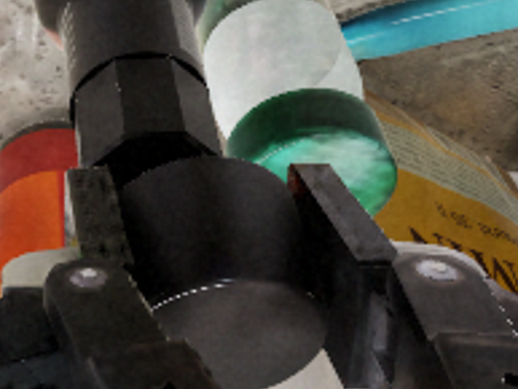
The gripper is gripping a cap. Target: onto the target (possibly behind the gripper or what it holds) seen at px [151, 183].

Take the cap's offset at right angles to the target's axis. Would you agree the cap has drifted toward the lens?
Yes
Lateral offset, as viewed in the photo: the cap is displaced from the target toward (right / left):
Right
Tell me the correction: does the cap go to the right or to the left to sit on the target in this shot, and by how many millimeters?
To the left, 6.7 millimeters
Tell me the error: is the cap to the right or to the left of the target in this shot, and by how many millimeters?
To the right, 6.7 millimeters
